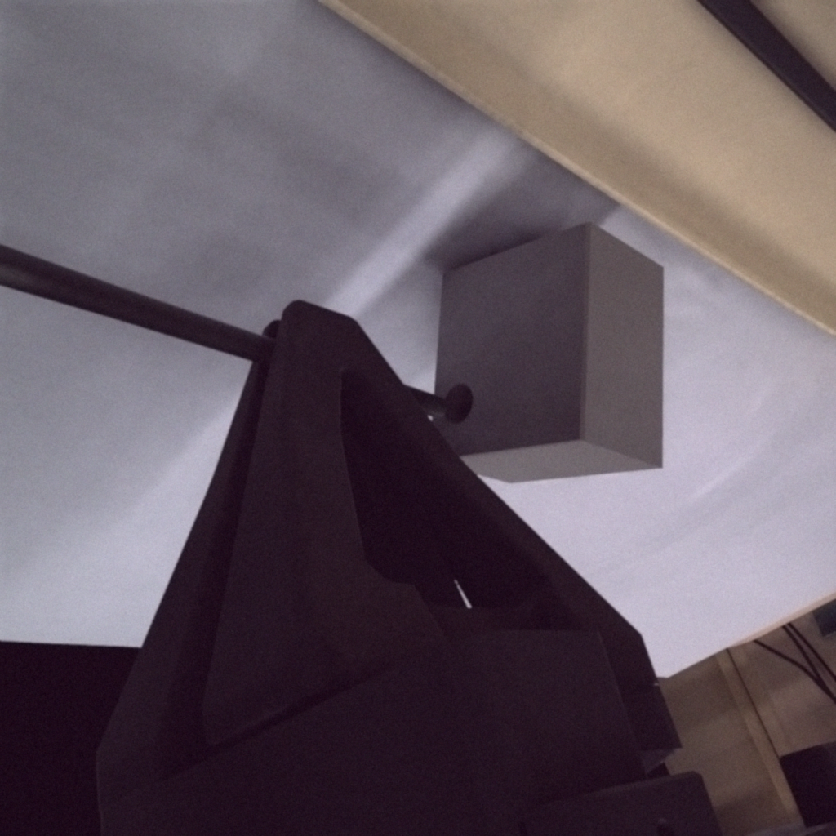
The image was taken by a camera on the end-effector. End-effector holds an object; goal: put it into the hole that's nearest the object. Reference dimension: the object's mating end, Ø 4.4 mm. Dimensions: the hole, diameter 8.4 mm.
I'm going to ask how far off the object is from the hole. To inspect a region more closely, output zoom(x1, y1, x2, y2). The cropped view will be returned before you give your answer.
zoom(420, 350, 530, 460)
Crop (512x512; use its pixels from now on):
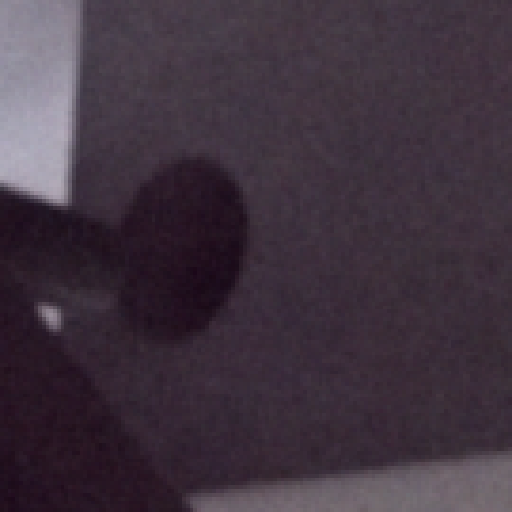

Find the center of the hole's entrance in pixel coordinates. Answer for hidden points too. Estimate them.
(178, 251)

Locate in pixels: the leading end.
(100, 271)

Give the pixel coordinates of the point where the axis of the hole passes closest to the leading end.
(91, 221)

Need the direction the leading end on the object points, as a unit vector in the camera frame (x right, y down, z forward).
[0.72, 0.22, 0.66]

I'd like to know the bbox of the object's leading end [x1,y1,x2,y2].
[65, 221, 136, 321]

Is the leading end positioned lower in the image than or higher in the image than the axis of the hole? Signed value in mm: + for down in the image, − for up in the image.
+1.9

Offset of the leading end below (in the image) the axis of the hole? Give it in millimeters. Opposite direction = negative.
+1.9

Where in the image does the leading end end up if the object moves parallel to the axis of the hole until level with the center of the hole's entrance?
(188, 300)

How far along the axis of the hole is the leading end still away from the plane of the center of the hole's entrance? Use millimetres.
5.4 mm

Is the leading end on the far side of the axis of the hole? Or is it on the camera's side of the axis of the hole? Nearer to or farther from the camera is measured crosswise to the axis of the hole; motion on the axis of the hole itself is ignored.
camera's side

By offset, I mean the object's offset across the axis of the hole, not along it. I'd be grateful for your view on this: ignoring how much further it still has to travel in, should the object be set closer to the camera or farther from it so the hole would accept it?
farther

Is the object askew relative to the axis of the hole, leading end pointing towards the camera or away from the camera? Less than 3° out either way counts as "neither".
neither

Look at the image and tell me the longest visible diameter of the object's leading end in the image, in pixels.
103 px

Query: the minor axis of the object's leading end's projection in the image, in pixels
68 px
